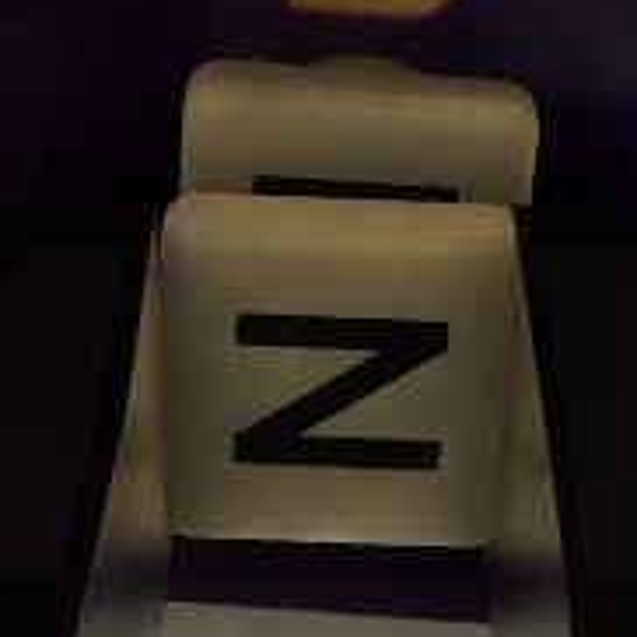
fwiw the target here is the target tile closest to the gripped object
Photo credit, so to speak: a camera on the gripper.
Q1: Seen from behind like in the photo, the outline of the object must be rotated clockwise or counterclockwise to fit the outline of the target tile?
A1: clockwise
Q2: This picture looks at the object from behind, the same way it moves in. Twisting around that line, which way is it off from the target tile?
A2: Counterclockwise.
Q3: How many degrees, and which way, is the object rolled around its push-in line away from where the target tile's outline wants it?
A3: 2° counterclockwise.
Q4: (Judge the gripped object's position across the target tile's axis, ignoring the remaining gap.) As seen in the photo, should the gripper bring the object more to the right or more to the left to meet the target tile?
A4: It should bring it more to the right.
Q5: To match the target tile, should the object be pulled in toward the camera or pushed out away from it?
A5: Pulled in
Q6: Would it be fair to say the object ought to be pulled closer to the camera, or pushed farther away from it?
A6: pulled
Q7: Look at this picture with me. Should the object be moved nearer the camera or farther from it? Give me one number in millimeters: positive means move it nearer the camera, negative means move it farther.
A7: +4.7 mm
